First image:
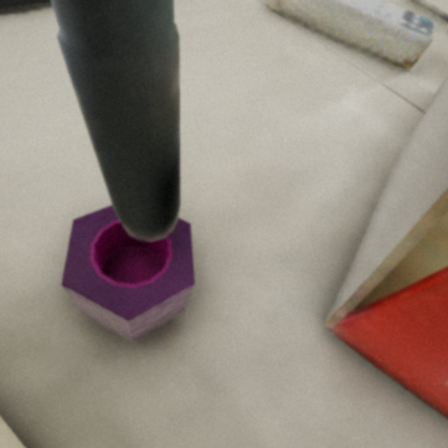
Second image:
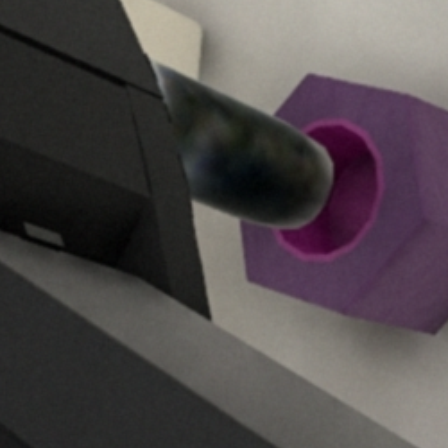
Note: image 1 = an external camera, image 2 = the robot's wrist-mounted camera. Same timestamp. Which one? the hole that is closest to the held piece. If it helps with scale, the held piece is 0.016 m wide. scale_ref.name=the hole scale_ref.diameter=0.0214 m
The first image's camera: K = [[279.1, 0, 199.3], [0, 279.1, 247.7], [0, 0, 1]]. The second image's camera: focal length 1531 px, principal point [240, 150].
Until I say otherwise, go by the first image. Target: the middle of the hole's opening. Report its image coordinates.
[132, 250]
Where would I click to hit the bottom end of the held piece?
[150, 221]
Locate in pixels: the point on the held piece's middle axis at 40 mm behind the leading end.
[122, 51]
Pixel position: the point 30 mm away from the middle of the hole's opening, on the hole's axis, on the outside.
[125, 177]
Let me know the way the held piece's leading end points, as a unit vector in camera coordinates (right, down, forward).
[-0.05, 0.52, 0.86]
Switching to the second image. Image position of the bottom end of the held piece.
[301, 186]
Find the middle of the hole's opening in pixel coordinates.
[323, 189]
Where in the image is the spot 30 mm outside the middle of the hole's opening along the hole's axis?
[199, 150]
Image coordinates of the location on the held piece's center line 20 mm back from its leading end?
[210, 147]
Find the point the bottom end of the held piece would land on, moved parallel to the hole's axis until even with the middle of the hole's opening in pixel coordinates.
[347, 201]
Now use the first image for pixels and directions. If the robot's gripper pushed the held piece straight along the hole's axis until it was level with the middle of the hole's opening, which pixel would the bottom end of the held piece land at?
[150, 244]
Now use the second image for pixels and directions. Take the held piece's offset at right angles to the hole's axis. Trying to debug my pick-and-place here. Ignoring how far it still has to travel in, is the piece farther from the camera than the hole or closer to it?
Closer
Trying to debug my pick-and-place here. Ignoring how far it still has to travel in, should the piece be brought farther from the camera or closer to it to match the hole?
Farther
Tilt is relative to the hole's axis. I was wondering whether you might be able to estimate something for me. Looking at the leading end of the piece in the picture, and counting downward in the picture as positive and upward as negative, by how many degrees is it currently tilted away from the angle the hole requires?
+4°
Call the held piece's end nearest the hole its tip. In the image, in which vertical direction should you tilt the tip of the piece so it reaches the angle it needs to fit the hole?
Up
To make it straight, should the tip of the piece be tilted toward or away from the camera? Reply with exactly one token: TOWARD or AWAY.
AWAY
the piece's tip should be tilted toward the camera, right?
no
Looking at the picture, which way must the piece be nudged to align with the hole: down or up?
Up
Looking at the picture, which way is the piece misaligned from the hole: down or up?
Down
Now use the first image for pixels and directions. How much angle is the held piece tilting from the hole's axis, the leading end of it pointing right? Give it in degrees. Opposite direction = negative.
+6
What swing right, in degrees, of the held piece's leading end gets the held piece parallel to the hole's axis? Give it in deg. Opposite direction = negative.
-6
